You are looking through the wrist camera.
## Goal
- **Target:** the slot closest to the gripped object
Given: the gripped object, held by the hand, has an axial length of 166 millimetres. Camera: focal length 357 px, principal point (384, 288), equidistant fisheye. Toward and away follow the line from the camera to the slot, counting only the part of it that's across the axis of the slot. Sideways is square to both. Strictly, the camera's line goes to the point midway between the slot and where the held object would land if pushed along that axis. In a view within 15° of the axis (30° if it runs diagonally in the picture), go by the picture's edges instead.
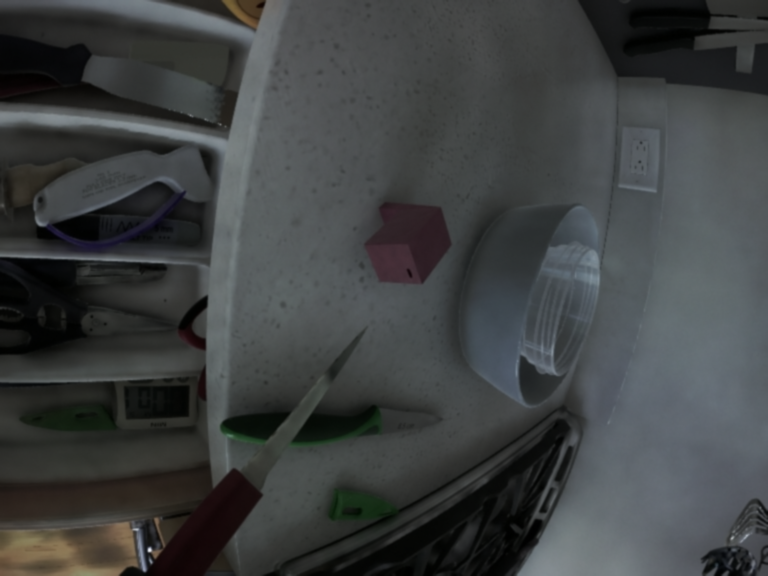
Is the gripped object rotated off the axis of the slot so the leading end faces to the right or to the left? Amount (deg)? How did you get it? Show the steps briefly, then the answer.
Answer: Leading end at (368, 325)
50 mm back along its center line: (297, 418)
If it were straight, that would be at (292, 417)
The difference has a component of 4.7 px to the right
At about 2.85 px/mm, that's 4.7 / 2.85 = 1.6 mm
Its tail end leans asin(1.6 / 50) = 2° that way, so its leading end points to the left
Final answer: left, 2°
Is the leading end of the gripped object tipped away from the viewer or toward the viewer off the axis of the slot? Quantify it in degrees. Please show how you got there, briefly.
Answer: If it were straight, the gripped object would be seen about 59° from end-on
It's seen about 56° from end-on
Its tail end leans 59 - 56 = 3° toward the viewer, so its leading end points away from the viewer
Final answer: away, 3°
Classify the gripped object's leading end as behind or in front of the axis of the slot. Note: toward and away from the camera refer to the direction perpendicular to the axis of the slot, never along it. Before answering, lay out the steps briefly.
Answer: Leading end at (368, 325), slot at (409, 273)
Gap along the axis ≈ 33.3 mm
Pushed straight in, it lands at (406, 278)
Its miss has a component of 6.3 px away from the viewer
Scale that way ≈ 1.41 px/mm
Offset = 6.3 / 1.41 = 4.5 mm
Final answer: behind
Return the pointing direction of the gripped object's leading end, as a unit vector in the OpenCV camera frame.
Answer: [0.47, -0.60, 0.65]
